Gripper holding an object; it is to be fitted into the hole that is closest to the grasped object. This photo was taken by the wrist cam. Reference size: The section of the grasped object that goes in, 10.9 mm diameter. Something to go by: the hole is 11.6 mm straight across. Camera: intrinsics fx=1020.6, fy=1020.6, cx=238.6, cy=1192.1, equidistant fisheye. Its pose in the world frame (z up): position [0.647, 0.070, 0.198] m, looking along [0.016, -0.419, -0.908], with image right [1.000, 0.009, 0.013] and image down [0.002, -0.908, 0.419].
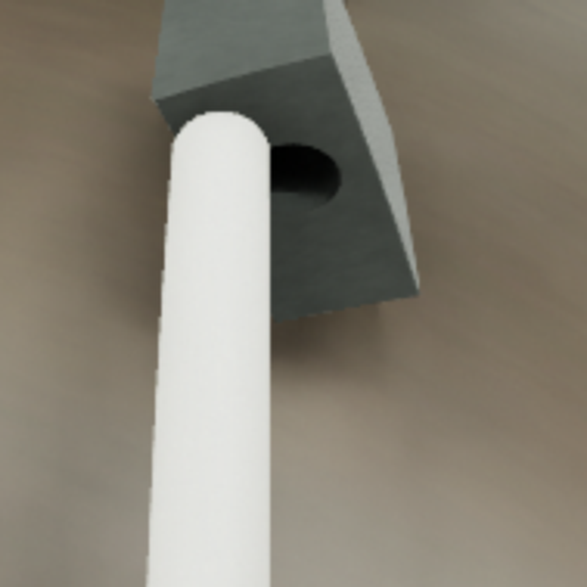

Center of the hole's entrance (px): (292, 179)
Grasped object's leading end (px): (221, 134)
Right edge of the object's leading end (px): (264, 134)
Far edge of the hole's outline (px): (292, 212)
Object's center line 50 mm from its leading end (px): (211, 449)
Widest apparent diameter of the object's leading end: 85 px
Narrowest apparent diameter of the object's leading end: 54 px
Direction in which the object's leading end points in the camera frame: [0.01, -0.99, -0.17]
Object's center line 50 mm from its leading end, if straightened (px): (215, 393)
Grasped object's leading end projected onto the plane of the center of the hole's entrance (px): (221, 129)
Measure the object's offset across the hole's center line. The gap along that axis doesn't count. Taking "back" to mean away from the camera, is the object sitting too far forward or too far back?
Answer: too far forward
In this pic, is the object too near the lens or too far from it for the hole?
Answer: Too near
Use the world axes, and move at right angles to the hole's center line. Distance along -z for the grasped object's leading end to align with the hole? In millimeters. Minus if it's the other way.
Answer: +7.1
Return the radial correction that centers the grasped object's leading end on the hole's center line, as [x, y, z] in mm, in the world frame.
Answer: [8.6, -3.4, -7.1]
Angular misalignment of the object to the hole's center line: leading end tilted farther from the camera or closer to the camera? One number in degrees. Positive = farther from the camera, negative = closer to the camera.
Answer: -10
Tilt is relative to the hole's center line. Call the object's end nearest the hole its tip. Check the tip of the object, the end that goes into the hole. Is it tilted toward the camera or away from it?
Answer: Toward the camera
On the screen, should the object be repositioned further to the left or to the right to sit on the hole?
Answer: It should be repositioned further to the right.
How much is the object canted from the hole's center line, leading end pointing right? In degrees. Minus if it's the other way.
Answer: +1
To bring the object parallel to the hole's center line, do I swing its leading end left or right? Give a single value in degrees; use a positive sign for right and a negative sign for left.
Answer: -1
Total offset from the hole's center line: 11.7 mm
